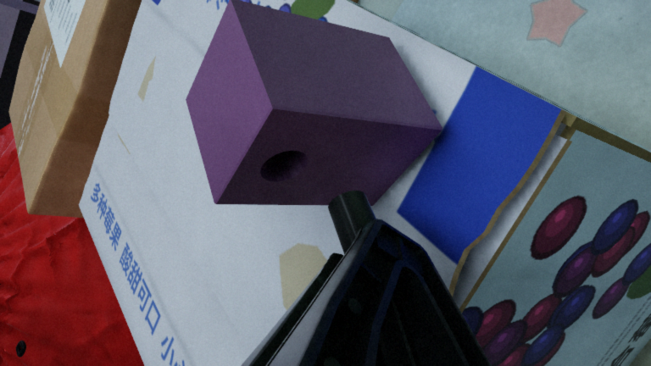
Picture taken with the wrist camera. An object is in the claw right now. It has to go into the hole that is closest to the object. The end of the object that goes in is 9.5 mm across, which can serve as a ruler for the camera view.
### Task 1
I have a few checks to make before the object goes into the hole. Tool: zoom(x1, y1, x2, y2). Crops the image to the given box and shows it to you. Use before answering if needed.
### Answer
zoom(210, 90, 440, 320)
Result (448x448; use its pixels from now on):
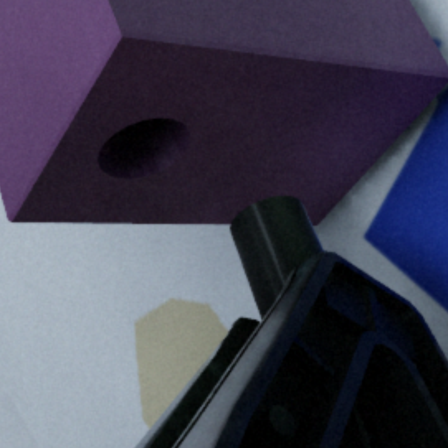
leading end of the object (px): (266, 218)
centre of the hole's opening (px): (144, 149)
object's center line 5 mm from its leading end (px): (280, 254)
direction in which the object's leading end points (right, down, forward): [-0.31, -0.80, 0.51]
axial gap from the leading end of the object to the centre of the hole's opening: 10 mm
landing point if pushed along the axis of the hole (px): (236, 149)
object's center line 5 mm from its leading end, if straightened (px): (281, 253)
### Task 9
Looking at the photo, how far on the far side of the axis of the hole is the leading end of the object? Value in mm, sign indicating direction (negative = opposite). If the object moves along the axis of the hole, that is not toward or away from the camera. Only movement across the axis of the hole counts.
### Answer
7
